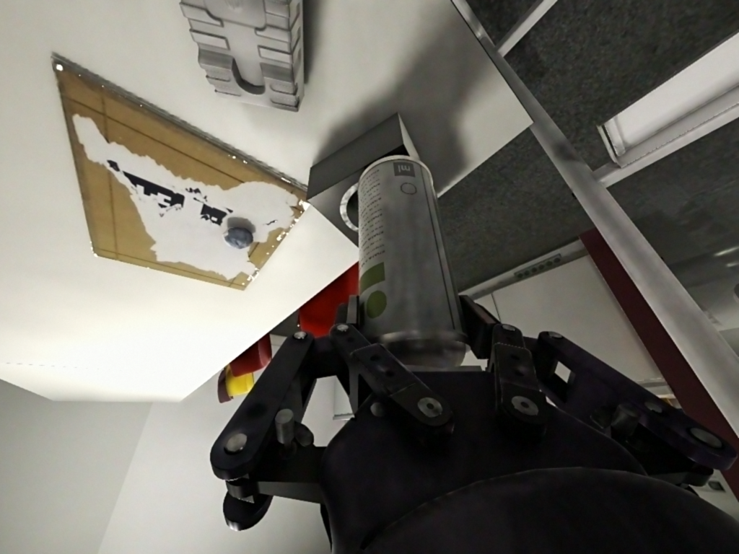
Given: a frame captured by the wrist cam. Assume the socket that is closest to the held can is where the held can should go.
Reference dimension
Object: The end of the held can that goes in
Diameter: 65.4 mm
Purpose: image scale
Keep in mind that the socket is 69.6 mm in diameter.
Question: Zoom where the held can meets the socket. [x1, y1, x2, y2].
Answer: [160, 0, 550, 390]
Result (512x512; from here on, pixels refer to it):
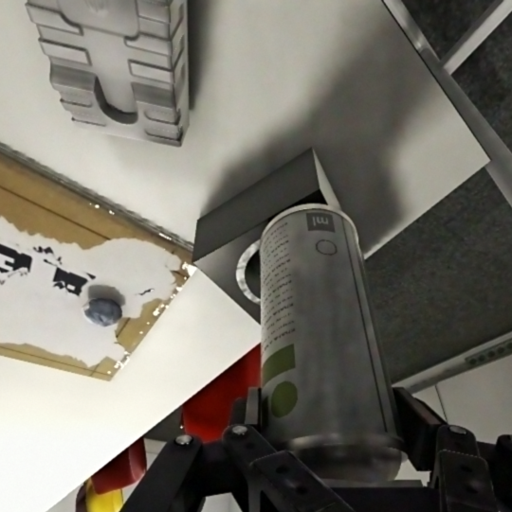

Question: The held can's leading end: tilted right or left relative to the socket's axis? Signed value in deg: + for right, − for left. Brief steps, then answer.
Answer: Leading end at (307, 248)
50 mm back along its center line: (314, 306)
If it were straight, that would be at (315, 305)
The difference has a component of 1.0 px left
At about 1.7 px/mm, that's 1.0 / 1.7 = 0.6 mm
Its back end leans asin(0.6 / 50) = 1° that way, so its leading end points right
Answer: 1

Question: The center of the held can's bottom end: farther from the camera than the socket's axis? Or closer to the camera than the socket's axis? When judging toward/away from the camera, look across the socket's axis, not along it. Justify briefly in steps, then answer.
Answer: Leading end at (307, 248), socket at (289, 276)
Gap along the axis ≈ 9.1 mm
Pushed straight in, it lands at (306, 239)
Its miss has a component of 33.6 px closer to the camera
Scale that way ≈ 1.07 px/mm
Offset = 33.6 / 1.07 = 31.4 mm
Answer: closer

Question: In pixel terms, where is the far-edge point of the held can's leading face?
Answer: (310, 283)

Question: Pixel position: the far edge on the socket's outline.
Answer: (293, 305)

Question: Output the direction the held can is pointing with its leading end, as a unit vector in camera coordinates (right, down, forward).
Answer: [-0.03, -0.86, 0.51]

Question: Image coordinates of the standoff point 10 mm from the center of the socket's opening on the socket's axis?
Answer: (290, 285)

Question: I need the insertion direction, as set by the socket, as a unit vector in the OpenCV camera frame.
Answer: [-0.04, -0.86, 0.51]
